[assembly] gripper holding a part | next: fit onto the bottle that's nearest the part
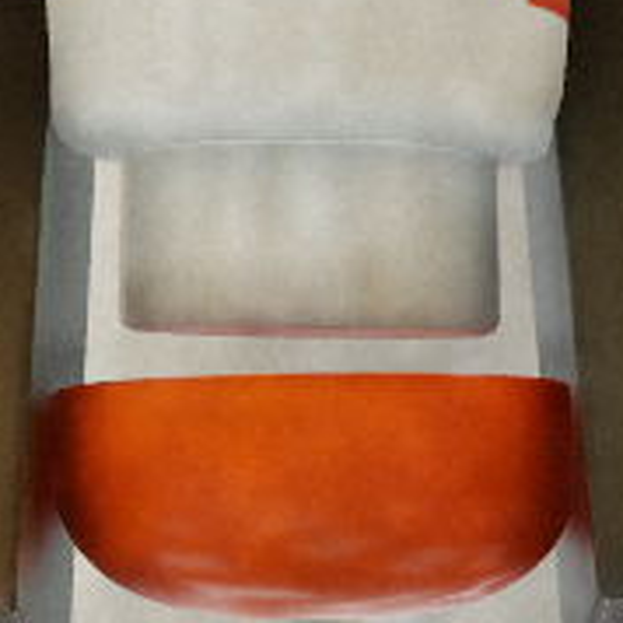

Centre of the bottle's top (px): (307, 333)
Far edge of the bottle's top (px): (307, 339)
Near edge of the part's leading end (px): (311, 371)
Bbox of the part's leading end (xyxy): [46, 370, 579, 403]
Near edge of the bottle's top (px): (307, 326)
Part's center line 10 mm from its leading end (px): (316, 575)
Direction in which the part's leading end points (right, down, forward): [-0.01, -0.96, 0.29]
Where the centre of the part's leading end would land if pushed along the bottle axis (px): (311, 332)
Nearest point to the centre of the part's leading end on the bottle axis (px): (307, 389)
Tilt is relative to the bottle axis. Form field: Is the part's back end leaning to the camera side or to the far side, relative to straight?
The back end leans 3° to the camera side.
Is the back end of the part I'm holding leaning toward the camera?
Yes.
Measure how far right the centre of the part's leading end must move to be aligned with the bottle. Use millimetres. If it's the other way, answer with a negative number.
0
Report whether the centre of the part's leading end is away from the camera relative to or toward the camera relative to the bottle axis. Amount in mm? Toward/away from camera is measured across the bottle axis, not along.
Unclear from this view: somewhere between 21 mm toward and 6 mm away. A closer look or another angle would help.
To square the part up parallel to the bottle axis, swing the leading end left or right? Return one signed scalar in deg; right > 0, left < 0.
2
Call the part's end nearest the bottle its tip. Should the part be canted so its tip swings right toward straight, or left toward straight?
Right
